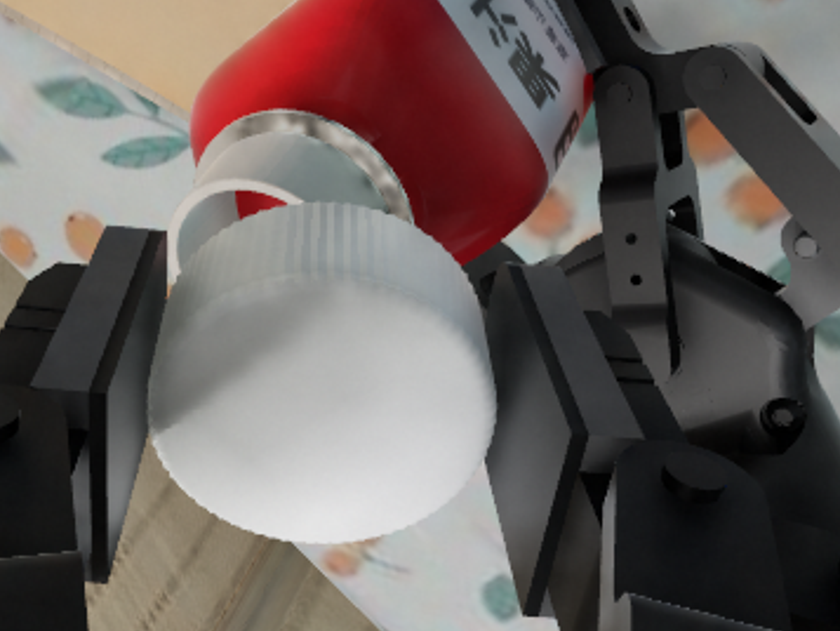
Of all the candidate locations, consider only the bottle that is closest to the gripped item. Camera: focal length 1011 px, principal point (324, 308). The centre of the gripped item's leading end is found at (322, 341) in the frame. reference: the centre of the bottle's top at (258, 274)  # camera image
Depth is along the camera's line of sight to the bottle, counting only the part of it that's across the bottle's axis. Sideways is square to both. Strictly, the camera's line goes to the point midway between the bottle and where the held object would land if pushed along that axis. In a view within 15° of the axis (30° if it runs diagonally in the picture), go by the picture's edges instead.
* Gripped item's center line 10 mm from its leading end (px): (321, 390)
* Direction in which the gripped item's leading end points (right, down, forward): [0.01, -0.57, 0.82]
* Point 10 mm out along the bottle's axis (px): (230, 308)
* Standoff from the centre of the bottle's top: 0.024 m
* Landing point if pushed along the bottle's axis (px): (382, 247)
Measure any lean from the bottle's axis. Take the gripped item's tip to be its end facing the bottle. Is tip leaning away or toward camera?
away
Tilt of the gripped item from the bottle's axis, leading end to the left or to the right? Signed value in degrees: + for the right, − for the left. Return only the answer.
-17
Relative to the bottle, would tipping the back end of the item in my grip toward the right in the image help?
No
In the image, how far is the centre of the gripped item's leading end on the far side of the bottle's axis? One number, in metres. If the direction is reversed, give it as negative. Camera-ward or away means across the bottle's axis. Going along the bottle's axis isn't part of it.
-0.018
